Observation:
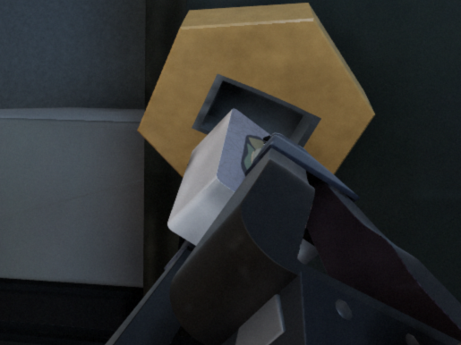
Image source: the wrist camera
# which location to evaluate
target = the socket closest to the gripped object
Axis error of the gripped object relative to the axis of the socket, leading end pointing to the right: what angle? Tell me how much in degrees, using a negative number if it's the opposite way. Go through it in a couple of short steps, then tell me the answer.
Leading end at (256, 159)
10 mm back along its center line: (254, 177)
If it were straight, that would be at (256, 177)
The difference has a component of 1.8 px to the left
At about 3.19 px/mm, that's 1.8 / 3.19 = 0.6 mm
Its rear end leans asin(0.6 / 10) = 3° that way, so its leading end points to the right
So: +3

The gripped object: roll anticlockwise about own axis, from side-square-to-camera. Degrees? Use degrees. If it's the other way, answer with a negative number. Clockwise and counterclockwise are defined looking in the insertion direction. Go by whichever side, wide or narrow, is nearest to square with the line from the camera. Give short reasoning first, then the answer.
Across its leading end, its midline runs from (212, 127) to (296, 188)
Square to the camera, that would run from (201, 153) to (310, 165)
So it's rolled about 35° clockwise
So: -35

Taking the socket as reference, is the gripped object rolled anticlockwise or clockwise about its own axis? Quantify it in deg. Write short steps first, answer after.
Across its leading end, its midline runs from (212, 127) to (296, 188)
Matched to the socket, that would run from (205, 137) to (304, 179)
So it's rolled about 15° clockwise
So: clockwise, 15°

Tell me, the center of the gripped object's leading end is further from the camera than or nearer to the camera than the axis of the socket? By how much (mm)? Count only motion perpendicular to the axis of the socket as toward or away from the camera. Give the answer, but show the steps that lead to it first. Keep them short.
Leading end at (256, 159), socket at (256, 123)
Gap along the axis ≈ 27.8 mm
Pushed straight in, it lands at (257, 118)
Its miss has a component of 5.0 px nearer to the camera
Scale that way ≈ 2.21 px/mm
Offset = 5.0 / 2.21 = 2.3 mm
So: nearer, 2.3 mm
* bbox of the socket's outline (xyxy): [199, 79, 313, 162]
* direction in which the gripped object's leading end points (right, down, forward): [0.02, -0.47, 0.88]
